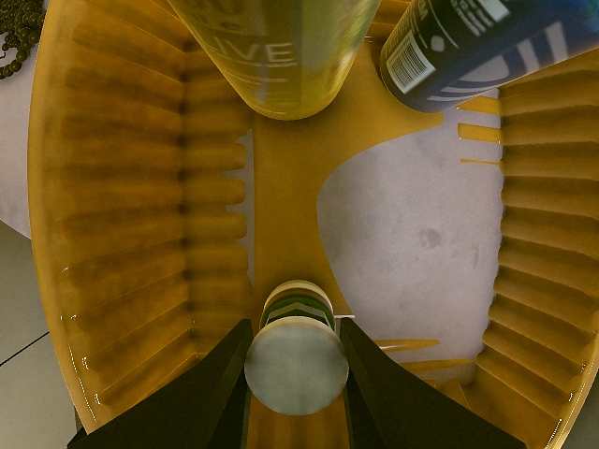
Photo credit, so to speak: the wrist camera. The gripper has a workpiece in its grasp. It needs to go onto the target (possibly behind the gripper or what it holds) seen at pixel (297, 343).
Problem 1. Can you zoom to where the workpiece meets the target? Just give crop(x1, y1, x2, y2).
crop(230, 230, 400, 400)
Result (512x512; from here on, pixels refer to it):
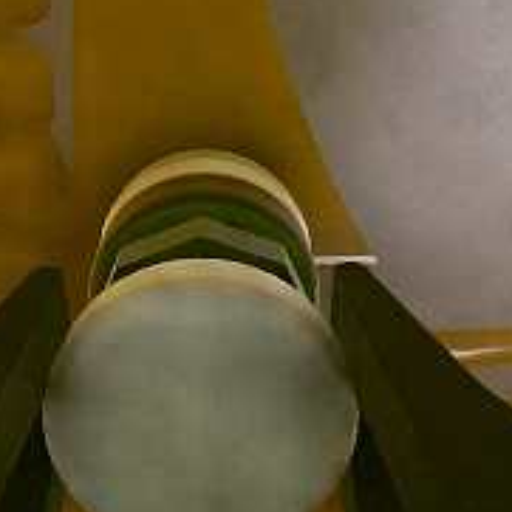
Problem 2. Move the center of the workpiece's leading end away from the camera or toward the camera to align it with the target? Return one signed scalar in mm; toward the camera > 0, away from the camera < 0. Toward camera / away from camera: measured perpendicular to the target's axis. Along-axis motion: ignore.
2.3
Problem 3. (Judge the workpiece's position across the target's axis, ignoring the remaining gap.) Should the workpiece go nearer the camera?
Yes
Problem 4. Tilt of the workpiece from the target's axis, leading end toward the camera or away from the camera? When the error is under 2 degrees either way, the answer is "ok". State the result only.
Away
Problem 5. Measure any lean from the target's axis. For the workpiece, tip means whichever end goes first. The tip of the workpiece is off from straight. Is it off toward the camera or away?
away
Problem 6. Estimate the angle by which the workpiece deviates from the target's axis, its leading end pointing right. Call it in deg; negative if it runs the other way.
0
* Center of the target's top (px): (203, 340)
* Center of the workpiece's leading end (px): (201, 398)
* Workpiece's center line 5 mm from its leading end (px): (200, 415)
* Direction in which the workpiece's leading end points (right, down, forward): [0.00, 0.08, 1.00]
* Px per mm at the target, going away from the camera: 7.2
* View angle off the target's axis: 29 degrees
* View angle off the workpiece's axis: 21 degrees
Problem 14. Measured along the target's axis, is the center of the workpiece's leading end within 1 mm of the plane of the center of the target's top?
No
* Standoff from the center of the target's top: 9.7 mm
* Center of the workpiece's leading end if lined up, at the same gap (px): (203, 382)
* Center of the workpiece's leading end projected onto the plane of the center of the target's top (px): (201, 356)
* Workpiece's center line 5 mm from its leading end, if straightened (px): (200, 423)
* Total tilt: 12 degrees
